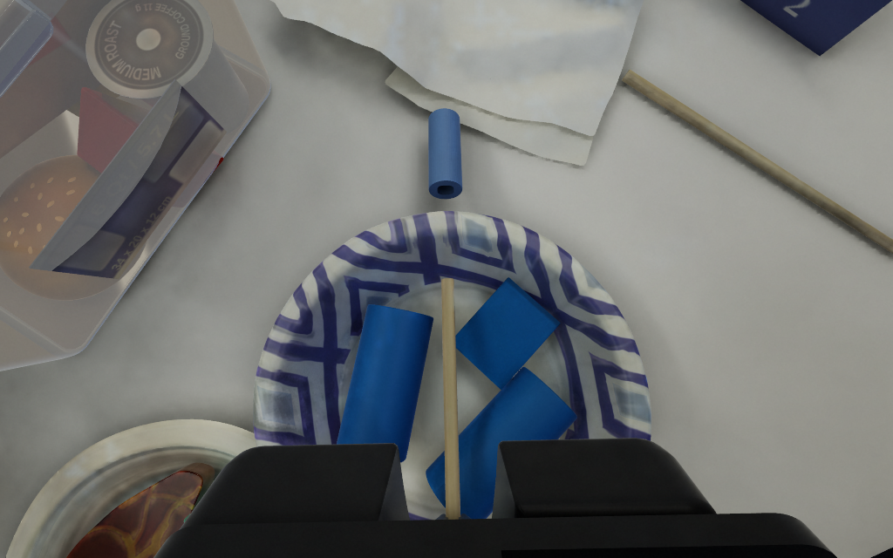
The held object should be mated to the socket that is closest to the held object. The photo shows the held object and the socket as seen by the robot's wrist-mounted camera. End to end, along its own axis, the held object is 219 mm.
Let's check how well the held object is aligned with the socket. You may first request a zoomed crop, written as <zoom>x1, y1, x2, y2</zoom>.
<zoom>320, 90, 550, 320</zoom>
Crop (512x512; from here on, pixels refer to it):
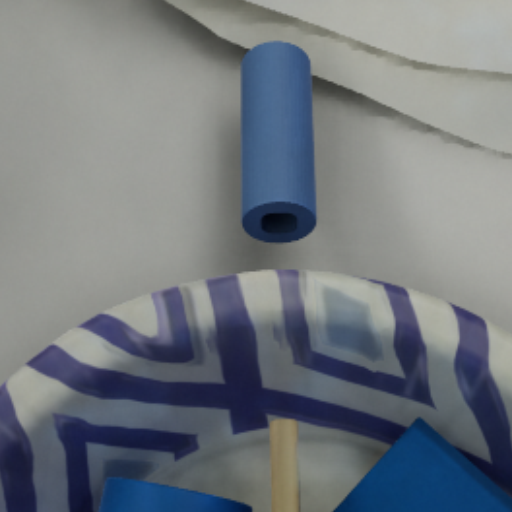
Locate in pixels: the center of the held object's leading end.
(283, 423)
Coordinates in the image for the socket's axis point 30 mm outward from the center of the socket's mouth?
(282, 361)
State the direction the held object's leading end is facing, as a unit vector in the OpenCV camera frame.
[-0.02, -0.95, 0.32]
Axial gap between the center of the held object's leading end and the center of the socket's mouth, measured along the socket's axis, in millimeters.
40.9 mm
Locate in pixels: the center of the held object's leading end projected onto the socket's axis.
(283, 416)
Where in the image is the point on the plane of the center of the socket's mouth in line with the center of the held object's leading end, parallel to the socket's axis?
(279, 232)
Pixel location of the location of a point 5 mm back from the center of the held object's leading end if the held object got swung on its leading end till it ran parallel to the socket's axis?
(284, 448)
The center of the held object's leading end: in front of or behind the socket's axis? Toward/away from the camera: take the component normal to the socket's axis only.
behind
